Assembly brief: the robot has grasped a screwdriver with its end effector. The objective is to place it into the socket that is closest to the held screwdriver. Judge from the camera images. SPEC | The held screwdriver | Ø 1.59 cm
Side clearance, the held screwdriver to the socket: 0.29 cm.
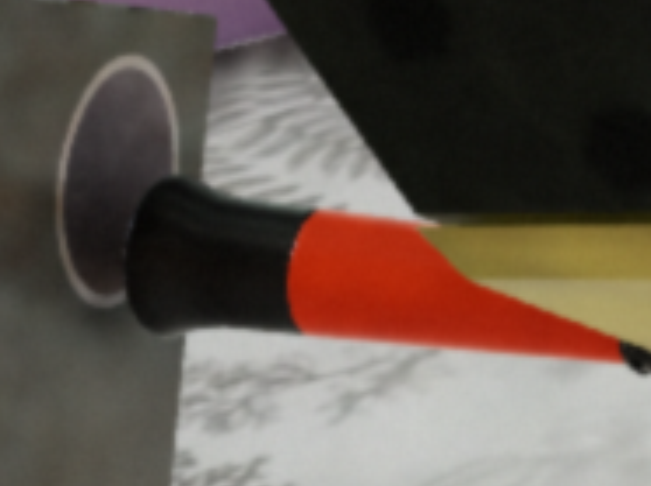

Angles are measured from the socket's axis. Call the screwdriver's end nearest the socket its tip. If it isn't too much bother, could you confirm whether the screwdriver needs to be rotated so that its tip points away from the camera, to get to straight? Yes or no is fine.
No

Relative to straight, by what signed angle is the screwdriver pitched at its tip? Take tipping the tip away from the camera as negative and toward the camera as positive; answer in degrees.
-4°

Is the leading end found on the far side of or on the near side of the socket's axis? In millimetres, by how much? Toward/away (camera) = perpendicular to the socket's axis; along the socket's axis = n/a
5.7 mm to the far side

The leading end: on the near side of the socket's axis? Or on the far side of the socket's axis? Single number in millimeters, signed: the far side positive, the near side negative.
+5.7

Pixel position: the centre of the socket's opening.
[121, 181]

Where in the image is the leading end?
[157, 253]

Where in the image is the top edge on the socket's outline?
[137, 68]

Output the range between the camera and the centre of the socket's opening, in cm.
19.6 cm

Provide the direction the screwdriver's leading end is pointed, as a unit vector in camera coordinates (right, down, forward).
[-0.93, -0.11, 0.35]

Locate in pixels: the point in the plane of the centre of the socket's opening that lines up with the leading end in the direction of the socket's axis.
[138, 250]

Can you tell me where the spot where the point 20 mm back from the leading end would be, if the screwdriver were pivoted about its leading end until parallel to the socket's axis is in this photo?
[350, 283]
